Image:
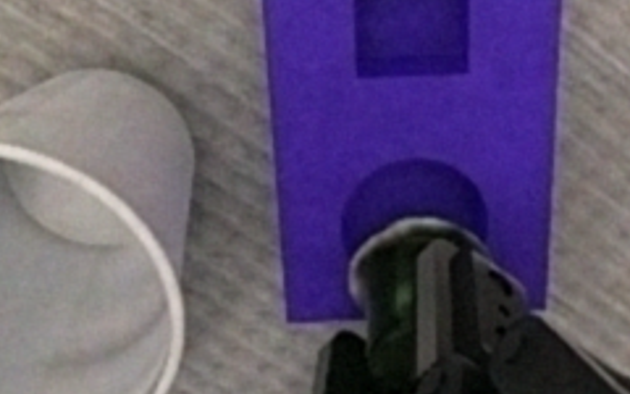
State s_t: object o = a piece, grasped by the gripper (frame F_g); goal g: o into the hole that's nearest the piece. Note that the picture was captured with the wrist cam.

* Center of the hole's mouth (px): (414, 227)
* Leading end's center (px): (421, 275)
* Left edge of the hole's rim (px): (341, 239)
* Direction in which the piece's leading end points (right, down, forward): [0.01, -0.52, 0.85]
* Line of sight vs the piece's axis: 41°
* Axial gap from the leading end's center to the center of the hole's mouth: 1.3 cm
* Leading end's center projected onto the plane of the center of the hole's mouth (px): (416, 248)
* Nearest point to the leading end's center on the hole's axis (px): (419, 252)
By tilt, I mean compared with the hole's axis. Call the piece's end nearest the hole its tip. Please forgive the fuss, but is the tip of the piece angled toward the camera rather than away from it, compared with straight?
Yes
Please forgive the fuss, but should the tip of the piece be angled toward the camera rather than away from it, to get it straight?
No
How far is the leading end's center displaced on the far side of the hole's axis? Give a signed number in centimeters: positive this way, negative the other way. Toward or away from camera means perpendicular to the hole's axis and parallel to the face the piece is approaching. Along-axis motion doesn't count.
0.6
